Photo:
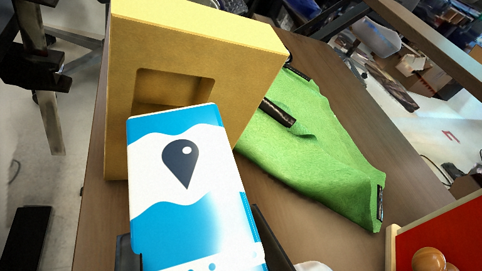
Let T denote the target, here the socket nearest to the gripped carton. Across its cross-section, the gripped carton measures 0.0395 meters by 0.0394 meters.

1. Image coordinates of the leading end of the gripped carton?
(178, 134)

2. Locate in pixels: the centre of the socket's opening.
(171, 102)

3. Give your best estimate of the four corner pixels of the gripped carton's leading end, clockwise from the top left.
(125, 115), (214, 99), (218, 147), (149, 163)

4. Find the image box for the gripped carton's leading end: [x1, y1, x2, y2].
[125, 99, 218, 163]

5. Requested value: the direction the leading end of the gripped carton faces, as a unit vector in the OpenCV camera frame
[-0.28, -0.77, 0.58]

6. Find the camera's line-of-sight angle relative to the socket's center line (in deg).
44.0 degrees

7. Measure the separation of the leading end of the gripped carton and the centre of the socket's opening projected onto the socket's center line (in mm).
24.5 mm

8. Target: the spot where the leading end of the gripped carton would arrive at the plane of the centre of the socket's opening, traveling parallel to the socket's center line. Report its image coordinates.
(172, 100)

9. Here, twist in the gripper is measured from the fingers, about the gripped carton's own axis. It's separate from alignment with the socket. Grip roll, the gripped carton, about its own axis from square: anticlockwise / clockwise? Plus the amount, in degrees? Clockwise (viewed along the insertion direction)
Anticlockwise, 9.5 degrees

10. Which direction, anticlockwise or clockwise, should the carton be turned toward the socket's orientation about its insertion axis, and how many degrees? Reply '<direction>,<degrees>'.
clockwise,21.9

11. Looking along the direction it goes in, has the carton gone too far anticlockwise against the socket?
Yes

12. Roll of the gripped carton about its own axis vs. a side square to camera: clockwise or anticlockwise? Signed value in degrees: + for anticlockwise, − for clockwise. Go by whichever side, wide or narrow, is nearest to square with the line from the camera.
+2.9

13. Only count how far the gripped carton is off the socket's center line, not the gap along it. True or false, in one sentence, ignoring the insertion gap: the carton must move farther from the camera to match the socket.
True, it must move farther from the camera.

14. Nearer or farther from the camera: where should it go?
farther

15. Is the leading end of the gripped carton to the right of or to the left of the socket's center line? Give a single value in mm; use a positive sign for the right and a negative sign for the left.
+0.7

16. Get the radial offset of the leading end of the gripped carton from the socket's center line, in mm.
1.7 mm
